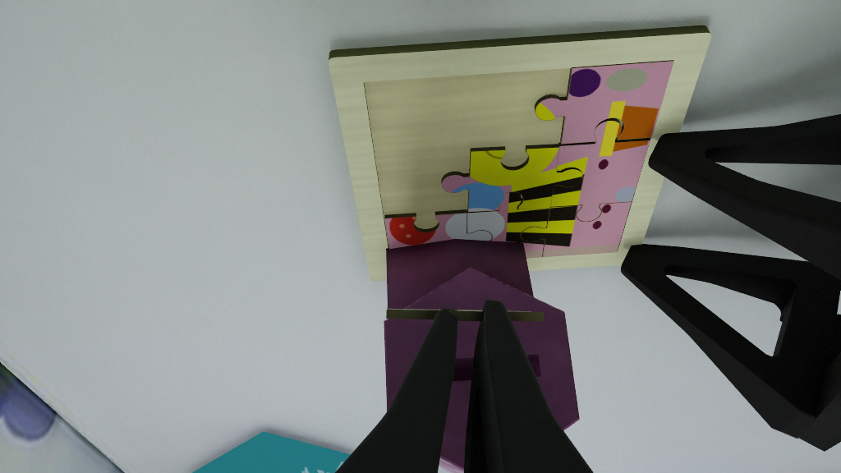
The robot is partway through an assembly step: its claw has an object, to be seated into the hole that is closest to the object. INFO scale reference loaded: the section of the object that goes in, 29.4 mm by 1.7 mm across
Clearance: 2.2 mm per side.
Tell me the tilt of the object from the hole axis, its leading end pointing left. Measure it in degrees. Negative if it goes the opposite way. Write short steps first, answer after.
Leading end at (447, 312)
30 mm back along its center line: (458, 314)
If it were straight, that would be at (454, 273)
The difference has a component of 4.2 px right
At about 4.98 px/mm, that's 4.2 / 4.98 = 0.8 mm
Its back end leans asin(0.8 / 30) = 2° that way, so its leading end points left
=> 2
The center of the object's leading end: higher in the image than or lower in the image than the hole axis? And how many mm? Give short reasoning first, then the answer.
Leading end at (447, 312), hole at (479, 368)
Gap along the axis ≈ 27.7 mm
Pushed straight in, it lands at (442, 338)
Its miss has a component of 29.6 px up in the image
Scale that way ≈ 3.54 px/mm
Offset = 29.6 / 3.54 = 8.4 mm
=> higher, 8.4 mm
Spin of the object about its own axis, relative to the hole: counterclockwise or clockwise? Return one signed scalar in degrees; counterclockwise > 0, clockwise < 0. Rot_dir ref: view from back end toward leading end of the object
-4
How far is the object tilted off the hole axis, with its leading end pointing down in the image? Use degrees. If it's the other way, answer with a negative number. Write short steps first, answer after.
Leading end at (447, 312)
30 mm back along its center line: (458, 314)
If it were straight, that would be at (454, 273)
The difference has a component of 39.4 px down in the image
At about 4.79 px/mm, that's 39.4 / 4.79 = 8.2 mm
Its back end leans asin(8.2 / 30) = 16° that way, so its leading end points up in the image
=> -16
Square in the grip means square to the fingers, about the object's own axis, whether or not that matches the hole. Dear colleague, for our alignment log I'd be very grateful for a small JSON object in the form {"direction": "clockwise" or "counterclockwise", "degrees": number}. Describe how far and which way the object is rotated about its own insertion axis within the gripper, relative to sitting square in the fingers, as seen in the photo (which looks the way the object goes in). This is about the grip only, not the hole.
{"direction": "counterclockwise", "degrees": 7}
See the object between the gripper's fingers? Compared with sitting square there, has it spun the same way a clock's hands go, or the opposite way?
It has spun the opposite way to a clock's hands, by 7°.
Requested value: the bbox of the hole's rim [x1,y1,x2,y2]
[418, 354, 541, 383]
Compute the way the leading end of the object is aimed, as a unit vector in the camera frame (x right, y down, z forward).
[-0.04, 0.10, 0.99]
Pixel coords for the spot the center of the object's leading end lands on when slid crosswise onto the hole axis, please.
(489, 346)
